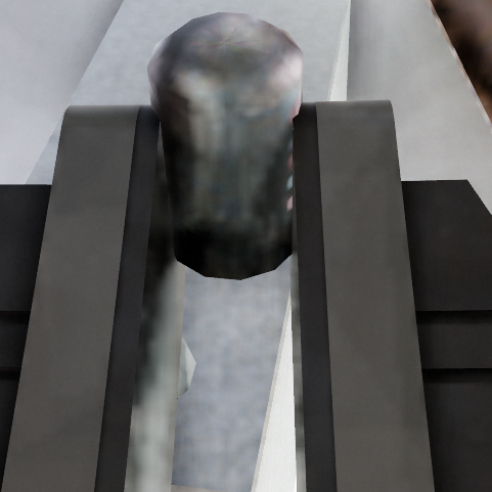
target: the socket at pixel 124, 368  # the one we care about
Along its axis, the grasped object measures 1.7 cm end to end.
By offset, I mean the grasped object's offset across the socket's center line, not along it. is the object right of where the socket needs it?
yes
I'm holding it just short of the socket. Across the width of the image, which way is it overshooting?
To the right.
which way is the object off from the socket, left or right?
right
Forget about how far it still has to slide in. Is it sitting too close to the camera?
Yes
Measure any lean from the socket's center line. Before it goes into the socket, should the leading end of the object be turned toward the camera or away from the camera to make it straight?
toward
